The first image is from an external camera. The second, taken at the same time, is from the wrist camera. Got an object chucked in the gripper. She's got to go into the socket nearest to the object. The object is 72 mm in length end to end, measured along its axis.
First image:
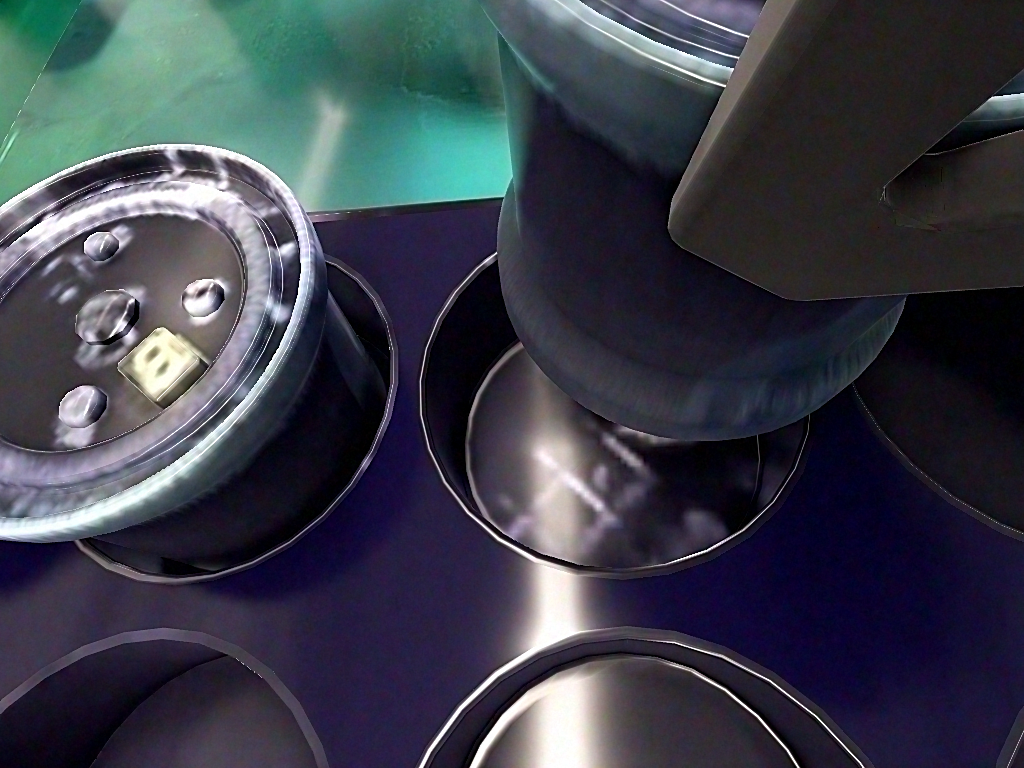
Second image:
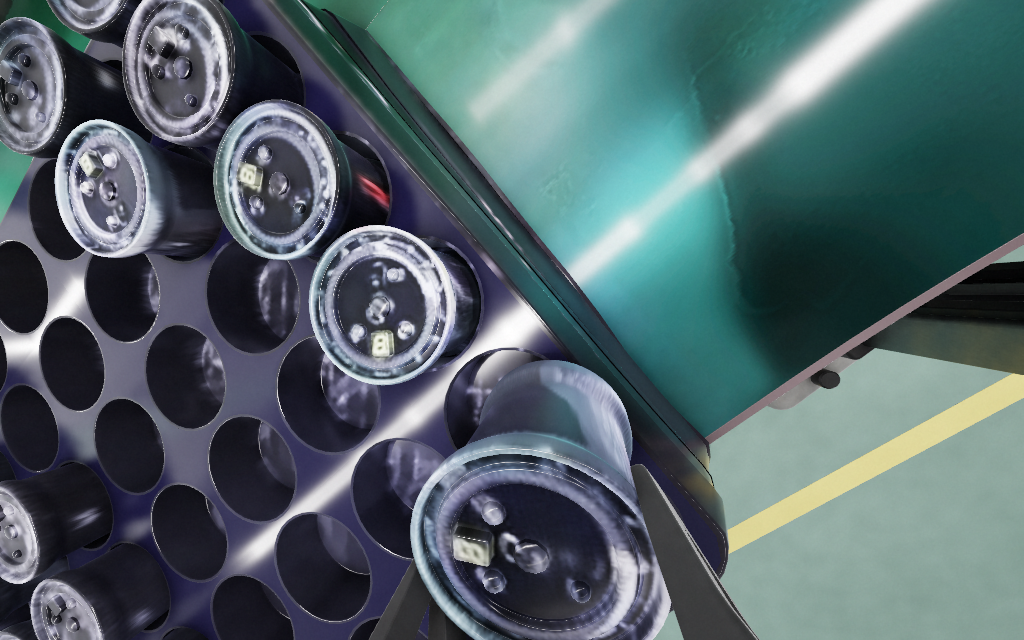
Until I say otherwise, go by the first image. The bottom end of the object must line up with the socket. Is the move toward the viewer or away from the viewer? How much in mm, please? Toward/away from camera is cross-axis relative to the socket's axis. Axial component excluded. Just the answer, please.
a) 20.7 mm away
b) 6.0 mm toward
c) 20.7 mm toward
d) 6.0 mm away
c
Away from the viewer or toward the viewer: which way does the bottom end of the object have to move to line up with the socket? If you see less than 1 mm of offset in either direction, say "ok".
Toward
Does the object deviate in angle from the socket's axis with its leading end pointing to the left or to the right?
Left
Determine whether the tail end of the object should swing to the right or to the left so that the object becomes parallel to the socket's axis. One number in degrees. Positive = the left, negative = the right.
5
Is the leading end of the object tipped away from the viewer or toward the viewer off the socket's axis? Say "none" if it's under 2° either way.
Away
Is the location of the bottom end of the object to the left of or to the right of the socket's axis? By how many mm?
Right, 12.1 mm
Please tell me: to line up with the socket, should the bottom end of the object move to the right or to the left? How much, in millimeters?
Left, 12.1 mm
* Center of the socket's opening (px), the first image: (606, 372)
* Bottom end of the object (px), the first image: (684, 266)
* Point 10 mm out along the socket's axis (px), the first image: (607, 345)
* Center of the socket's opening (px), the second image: (509, 417)
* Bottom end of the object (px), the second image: (553, 426)
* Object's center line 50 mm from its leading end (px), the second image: (540, 504)
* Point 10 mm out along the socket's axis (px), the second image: (505, 424)
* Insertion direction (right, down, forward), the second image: [0.20, -0.09, 0.98]
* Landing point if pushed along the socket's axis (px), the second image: (554, 420)
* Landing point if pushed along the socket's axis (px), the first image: (680, 289)
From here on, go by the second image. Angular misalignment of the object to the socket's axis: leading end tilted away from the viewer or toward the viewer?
Toward
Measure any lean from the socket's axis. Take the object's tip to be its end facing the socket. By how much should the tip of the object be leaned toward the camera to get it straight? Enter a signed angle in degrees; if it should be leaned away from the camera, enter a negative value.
-6°
